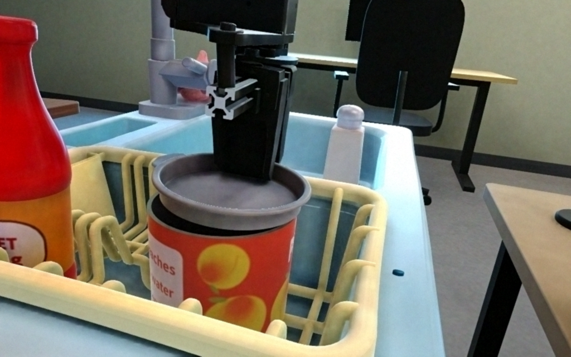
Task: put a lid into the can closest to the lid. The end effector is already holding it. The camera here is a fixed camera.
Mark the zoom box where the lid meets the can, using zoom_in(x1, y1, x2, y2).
zoom_in(70, 37, 390, 357)
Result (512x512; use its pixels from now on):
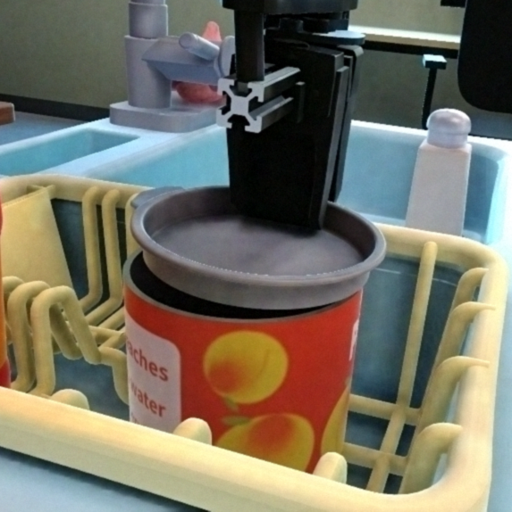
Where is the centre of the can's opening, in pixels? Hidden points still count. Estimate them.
(247, 266)
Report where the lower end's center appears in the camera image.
(259, 255)
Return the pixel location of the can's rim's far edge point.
(249, 228)
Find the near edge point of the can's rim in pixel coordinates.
(243, 320)
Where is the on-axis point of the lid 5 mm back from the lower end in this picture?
(261, 238)
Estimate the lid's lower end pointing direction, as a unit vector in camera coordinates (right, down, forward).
[-0.15, 0.93, 0.34]
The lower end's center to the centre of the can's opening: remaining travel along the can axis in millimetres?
4 mm
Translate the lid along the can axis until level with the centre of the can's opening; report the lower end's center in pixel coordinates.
(258, 270)
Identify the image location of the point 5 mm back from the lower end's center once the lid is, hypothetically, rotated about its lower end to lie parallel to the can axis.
(260, 237)
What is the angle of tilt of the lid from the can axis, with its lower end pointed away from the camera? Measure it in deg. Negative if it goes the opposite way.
1
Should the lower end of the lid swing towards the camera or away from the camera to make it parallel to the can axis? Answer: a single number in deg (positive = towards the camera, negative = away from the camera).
1
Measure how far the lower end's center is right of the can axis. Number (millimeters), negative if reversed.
3
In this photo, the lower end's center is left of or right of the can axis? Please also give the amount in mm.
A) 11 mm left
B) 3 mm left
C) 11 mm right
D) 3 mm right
D
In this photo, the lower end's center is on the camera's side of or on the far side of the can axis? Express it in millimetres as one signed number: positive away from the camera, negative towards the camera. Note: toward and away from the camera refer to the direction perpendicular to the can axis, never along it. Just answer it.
-2
